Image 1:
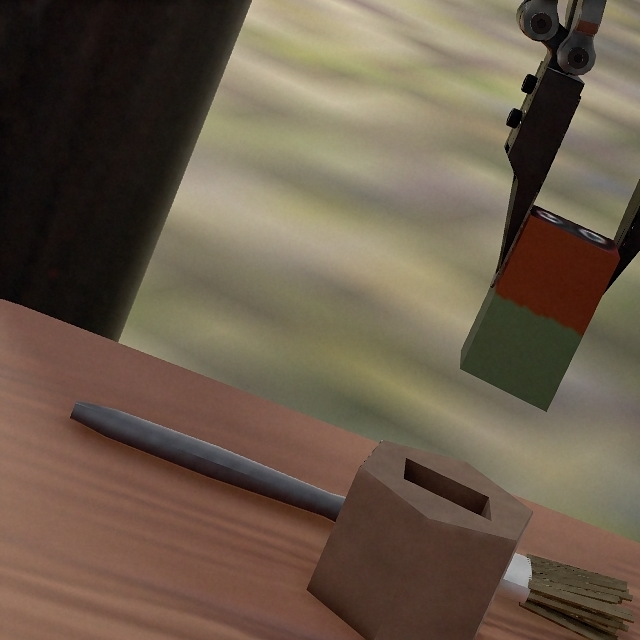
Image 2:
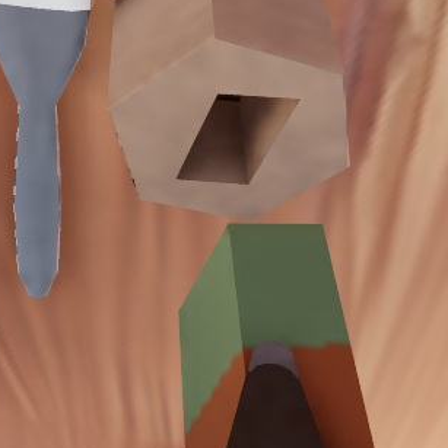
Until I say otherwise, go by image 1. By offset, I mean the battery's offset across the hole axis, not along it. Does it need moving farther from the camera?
No.

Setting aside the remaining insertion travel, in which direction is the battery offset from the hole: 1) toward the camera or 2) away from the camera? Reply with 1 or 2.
2

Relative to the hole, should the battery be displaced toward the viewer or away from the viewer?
Toward the viewer

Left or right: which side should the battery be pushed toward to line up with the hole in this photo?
left

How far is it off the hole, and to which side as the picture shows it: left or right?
1.7 mm to the right
